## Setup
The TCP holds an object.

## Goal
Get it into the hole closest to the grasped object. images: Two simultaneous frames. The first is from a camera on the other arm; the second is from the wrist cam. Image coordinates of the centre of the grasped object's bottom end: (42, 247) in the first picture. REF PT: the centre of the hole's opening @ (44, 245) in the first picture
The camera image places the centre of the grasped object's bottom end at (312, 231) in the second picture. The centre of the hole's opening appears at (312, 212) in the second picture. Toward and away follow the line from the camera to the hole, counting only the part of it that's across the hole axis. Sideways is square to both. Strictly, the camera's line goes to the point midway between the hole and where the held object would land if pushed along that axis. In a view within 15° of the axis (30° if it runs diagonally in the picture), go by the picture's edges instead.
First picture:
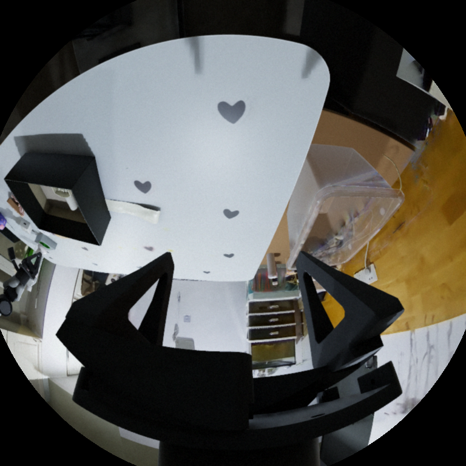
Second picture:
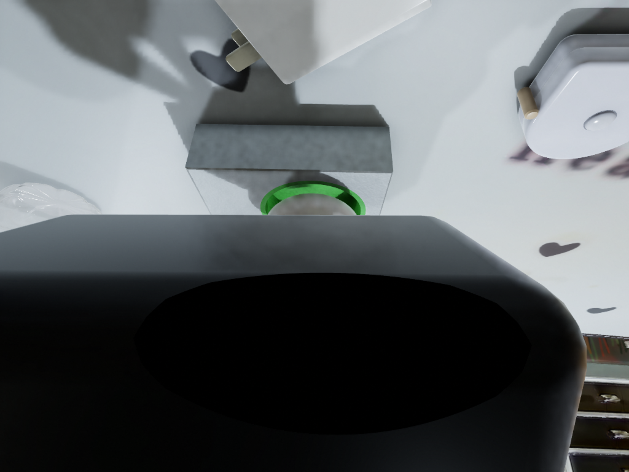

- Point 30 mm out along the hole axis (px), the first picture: (42, 252)
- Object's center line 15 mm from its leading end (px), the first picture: (40, 250)
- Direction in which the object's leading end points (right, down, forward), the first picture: [0.03, -0.63, 0.77]
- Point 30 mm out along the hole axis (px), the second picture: (310, 263)
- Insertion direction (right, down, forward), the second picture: [0.03, -0.89, 0.46]
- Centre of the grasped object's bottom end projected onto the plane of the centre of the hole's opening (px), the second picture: (313, 209)
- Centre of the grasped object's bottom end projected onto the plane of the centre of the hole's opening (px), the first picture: (44, 244)
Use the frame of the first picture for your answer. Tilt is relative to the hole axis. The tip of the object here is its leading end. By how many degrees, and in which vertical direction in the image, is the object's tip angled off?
18° down
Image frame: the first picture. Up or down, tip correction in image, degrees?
Up 18°
